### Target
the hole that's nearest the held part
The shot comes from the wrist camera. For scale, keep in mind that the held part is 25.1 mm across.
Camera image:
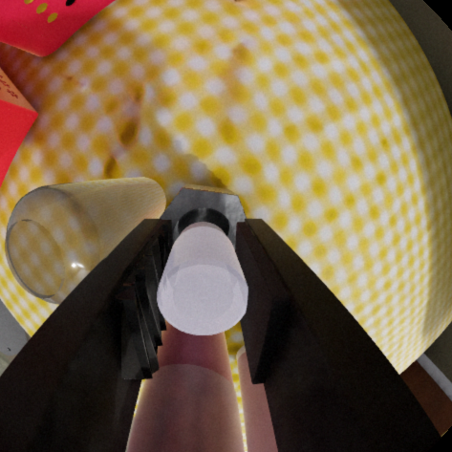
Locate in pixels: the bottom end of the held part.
(202, 247)
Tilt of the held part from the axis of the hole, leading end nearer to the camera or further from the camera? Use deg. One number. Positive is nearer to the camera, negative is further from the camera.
-0.4
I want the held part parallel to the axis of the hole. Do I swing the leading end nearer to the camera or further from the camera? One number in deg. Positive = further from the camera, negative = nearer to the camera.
-0.4
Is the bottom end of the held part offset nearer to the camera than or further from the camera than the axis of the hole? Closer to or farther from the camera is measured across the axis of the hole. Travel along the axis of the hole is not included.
further
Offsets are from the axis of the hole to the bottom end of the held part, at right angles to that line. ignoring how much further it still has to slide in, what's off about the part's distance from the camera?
it's too far
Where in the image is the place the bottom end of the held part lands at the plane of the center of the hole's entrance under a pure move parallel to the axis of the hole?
(202, 245)
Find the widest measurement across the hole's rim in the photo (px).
61 px
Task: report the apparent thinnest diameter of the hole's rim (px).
58 px
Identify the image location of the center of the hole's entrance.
(203, 238)
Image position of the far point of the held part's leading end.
(202, 270)
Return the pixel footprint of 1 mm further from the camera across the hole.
2.1
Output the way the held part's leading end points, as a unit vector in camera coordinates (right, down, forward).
[-0.01, -0.24, 0.97]
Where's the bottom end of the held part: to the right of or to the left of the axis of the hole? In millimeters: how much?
left, 0.3 mm
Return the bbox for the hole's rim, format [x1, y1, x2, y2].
[173, 207, 234, 266]
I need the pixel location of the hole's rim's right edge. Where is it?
(234, 238)
